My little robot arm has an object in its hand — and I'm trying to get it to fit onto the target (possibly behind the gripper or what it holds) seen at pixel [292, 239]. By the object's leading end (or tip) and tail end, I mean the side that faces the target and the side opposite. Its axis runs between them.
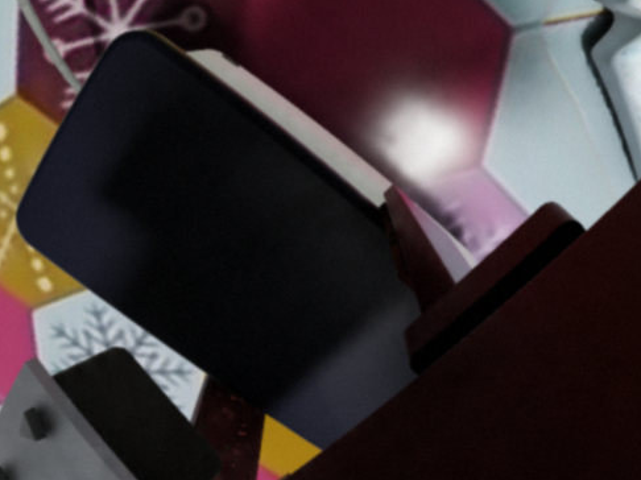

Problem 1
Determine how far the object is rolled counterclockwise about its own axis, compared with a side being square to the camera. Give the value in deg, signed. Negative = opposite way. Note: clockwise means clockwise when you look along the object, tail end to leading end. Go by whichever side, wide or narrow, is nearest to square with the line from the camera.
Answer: -26
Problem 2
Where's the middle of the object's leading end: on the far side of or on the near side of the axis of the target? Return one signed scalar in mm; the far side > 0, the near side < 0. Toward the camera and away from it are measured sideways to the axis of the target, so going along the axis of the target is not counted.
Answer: -3
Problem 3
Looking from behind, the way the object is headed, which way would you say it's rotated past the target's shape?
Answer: Clockwise.
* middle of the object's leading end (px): (275, 282)
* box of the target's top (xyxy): [95, 51, 489, 393]
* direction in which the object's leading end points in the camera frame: [0.08, -0.51, 0.86]
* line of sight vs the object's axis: 27°
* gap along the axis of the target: 40 mm
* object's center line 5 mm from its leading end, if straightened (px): (273, 290)
